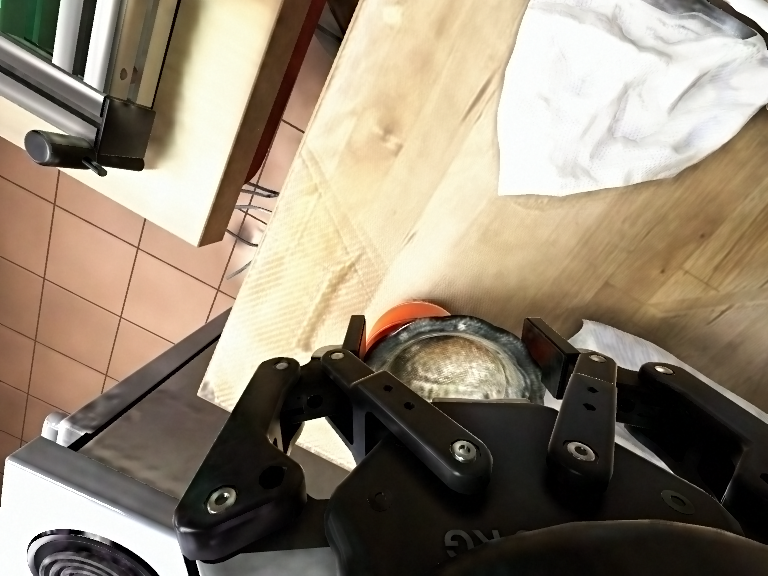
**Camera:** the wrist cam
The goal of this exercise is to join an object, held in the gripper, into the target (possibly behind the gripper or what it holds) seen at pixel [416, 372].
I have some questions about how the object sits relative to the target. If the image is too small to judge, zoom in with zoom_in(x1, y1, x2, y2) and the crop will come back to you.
zoom_in(310, 240, 580, 510)
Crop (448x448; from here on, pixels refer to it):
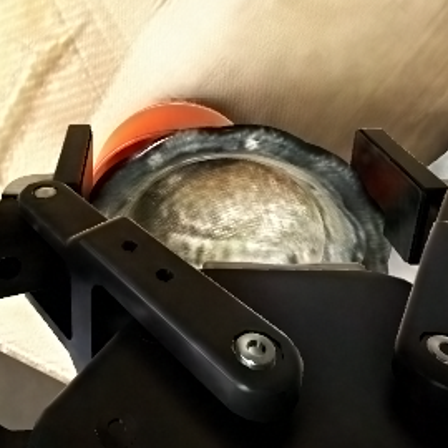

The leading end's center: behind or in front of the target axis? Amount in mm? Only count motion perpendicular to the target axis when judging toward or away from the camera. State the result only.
in front, 12.0 mm

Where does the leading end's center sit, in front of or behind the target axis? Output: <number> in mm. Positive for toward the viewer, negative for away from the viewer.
12.0

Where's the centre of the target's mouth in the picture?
(177, 219)

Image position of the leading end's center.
(218, 215)

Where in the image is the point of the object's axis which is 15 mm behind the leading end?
(223, 243)

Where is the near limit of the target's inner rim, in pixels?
(169, 134)

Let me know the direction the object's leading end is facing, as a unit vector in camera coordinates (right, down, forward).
[0.09, -0.32, 0.94]

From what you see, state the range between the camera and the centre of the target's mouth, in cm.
20.3 cm

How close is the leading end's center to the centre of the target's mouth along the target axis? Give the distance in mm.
16.5 mm

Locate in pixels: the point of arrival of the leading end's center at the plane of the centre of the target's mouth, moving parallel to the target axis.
(215, 190)
